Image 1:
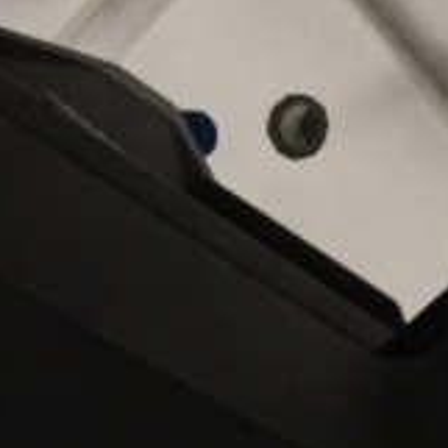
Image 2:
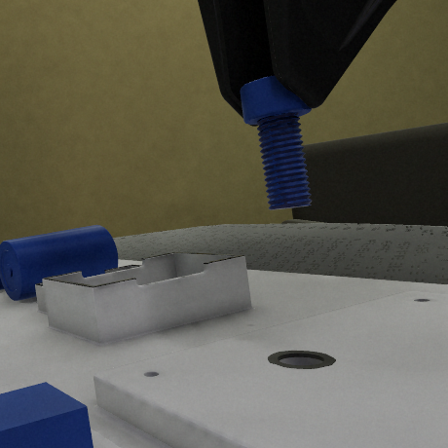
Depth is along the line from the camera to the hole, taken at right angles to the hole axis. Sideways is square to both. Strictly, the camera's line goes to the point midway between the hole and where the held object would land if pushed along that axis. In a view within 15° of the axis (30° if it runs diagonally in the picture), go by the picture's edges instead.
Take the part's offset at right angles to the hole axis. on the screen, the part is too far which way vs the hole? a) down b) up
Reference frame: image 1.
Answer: a
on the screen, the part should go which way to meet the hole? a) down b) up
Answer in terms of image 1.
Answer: b
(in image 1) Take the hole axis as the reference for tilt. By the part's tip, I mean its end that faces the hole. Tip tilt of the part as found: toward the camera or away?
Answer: As found, the tip is tilted 6° away from the camera.
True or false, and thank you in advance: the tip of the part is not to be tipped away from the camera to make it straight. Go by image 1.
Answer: True
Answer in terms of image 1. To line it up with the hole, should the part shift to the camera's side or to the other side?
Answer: the camera's side
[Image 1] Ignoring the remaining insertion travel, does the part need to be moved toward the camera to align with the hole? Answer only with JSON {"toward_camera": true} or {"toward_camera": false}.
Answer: {"toward_camera": true}
